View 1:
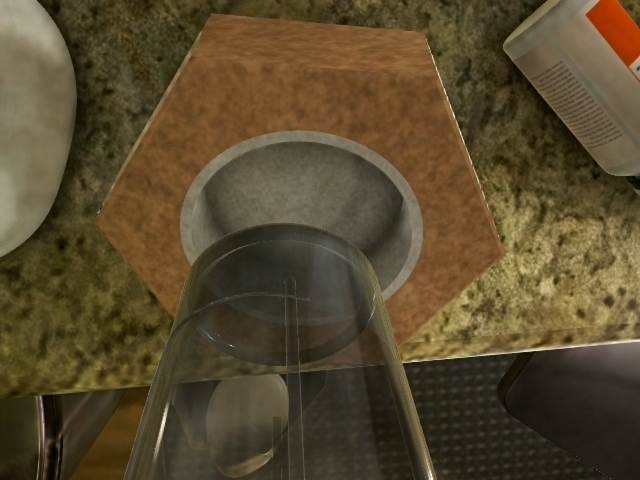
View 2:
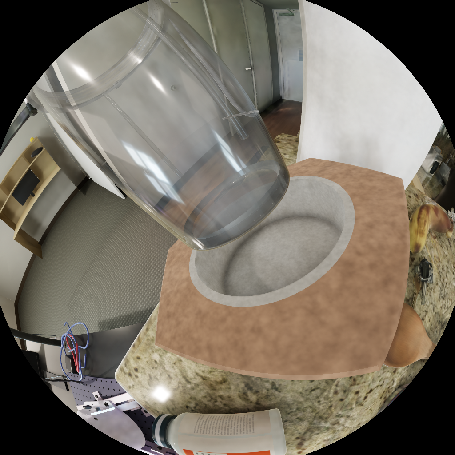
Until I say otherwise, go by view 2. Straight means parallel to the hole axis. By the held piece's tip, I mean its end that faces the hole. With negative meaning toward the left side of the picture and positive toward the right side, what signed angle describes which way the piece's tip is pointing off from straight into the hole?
+5.1°
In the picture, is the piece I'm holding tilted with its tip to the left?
No
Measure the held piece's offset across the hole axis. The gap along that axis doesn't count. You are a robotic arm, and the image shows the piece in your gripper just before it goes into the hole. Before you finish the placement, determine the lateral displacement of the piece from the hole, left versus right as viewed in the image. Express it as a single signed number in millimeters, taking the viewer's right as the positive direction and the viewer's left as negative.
-7 mm
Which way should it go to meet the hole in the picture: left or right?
Right
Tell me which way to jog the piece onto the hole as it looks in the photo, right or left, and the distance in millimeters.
Right, 7 millimeters
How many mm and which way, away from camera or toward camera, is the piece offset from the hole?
20 mm away from the camera.
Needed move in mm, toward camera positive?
20 mm
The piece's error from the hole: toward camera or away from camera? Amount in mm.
Away from camera, 20 mm.
